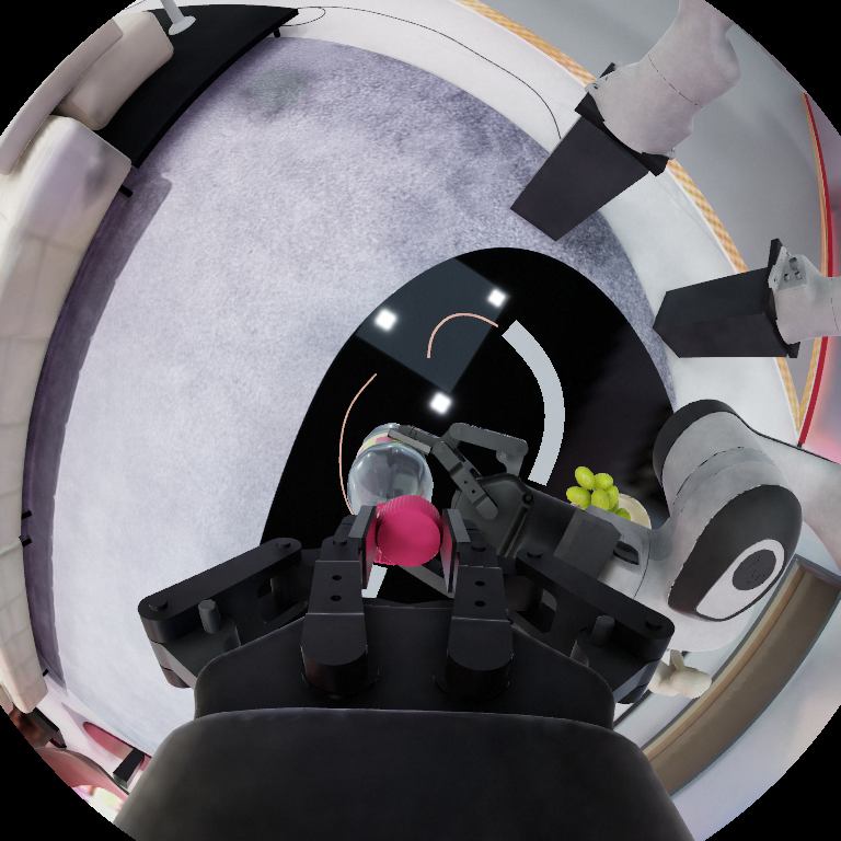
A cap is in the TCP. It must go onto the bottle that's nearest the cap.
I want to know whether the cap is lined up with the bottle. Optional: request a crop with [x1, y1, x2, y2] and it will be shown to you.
[310, 470, 470, 630]
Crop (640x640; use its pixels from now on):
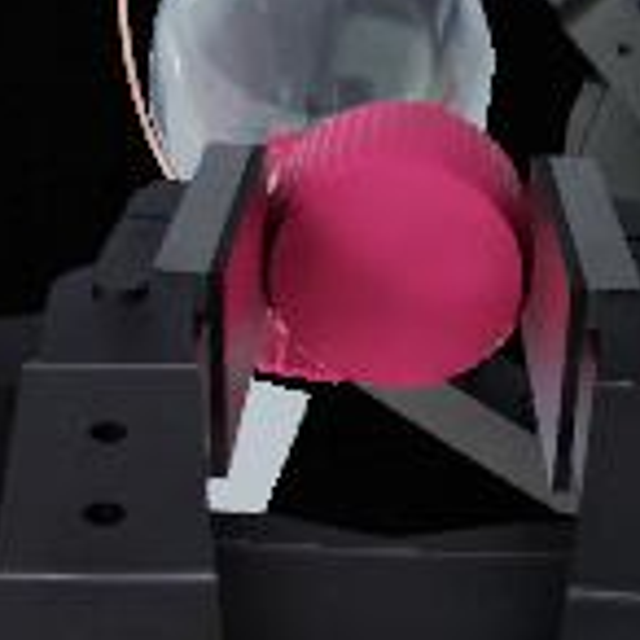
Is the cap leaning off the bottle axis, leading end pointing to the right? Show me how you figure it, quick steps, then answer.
Leading end at (398,221)
10 mm back along its center line: (396,256)
If it were straight, that would be at (402,258)
The difference has a component of 6.2 px to the left
At about 9.04 px/mm, that's 6.2 / 9.04 = 0.7 mm
Its back end leans asin(0.7 / 10) = 4° that way, so its leading end points to the right
So: Yes
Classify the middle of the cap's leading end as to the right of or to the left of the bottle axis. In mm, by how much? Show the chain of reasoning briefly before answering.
Leading end at (398,221), bottle at (315,299)
Gap along the axis ≈ 3.9 mm
Pushed straight on, it lands at (396,208)
Its miss has a component of 85.7 px to the right
Scale that way ≈ 8.25 px/mm
Offset = 85.7 / 8.25 = 10.4 mm
So: Right, 10.4 mm
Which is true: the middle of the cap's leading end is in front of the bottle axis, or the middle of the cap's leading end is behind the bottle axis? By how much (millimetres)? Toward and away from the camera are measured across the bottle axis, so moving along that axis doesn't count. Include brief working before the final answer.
Leading end at (398,221), bottle at (315,299)
Gap along the axis ≈ 3.9 mm
Pushed straight on, it lands at (396,208)
Its miss has a component of 87.1 px toward the viewer
Scale that way ≈ 7.32 px/mm
Offset = 87.1 / 7.32 = 11.9 mm
So: In front, 11.9 mm
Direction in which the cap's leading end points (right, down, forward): [-0.01, -0.11, 0.99]
